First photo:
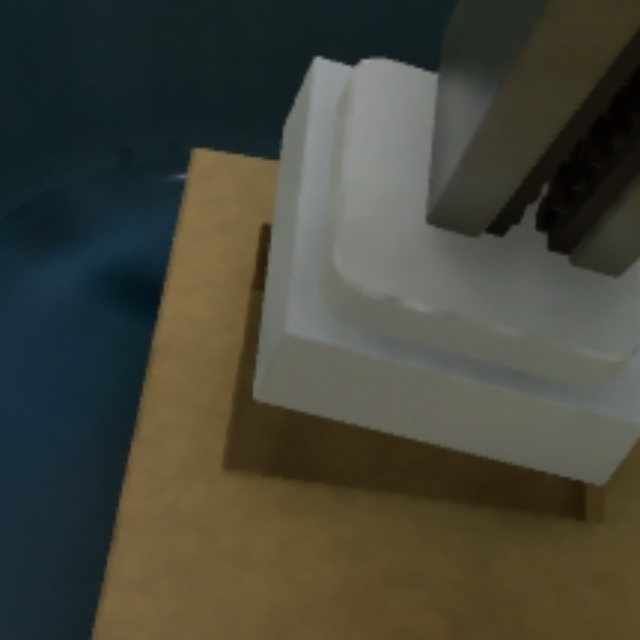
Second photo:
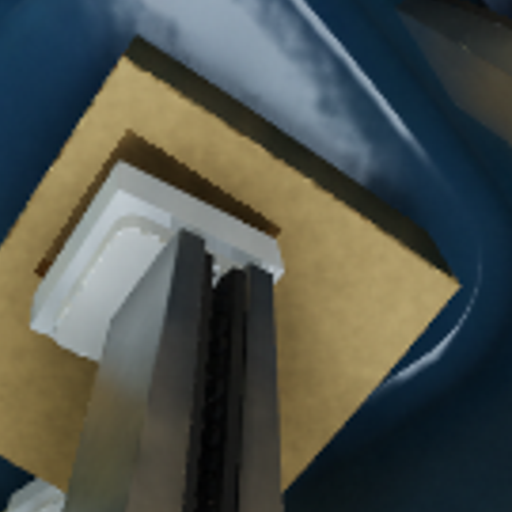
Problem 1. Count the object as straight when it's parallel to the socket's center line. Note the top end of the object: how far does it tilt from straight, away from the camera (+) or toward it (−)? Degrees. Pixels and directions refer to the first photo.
-7°
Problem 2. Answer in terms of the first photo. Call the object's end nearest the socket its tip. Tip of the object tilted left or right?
Left
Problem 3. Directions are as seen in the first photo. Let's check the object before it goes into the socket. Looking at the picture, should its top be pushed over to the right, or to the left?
Left
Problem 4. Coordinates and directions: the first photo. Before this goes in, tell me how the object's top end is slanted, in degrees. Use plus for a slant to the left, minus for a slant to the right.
-12°
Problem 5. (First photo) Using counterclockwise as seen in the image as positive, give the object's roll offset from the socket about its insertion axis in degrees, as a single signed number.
2
